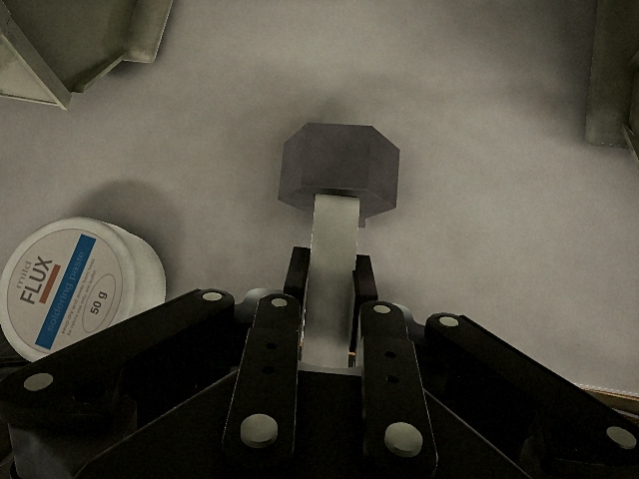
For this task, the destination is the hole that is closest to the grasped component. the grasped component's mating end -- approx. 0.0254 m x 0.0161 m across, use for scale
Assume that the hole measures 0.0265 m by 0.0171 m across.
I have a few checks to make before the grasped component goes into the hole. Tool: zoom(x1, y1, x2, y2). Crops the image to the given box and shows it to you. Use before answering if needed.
zoom(190, 150, 510, 470)
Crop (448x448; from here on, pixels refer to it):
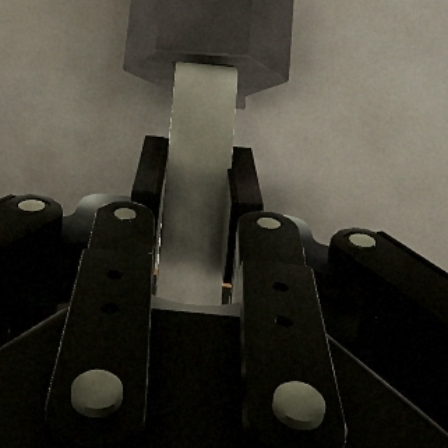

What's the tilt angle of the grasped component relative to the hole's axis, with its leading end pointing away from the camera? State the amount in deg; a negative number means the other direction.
-1.0

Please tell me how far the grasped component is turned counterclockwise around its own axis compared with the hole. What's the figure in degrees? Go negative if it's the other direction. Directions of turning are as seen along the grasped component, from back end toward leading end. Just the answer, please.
-6.4

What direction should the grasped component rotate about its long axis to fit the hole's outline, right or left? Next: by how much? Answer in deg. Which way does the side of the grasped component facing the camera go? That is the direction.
left, 6.4°

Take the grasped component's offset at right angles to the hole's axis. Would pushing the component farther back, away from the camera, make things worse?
No

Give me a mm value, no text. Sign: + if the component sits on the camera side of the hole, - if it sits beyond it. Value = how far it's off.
13.1
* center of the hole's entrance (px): (204, 76)
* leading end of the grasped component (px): (204, 72)
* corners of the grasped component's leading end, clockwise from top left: (176, 58), (238, 64), (229, 85), (174, 80)
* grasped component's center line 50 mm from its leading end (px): (188, 259)
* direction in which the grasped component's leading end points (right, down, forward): [0.09, -0.98, 0.18]
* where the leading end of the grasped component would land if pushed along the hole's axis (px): (205, 63)
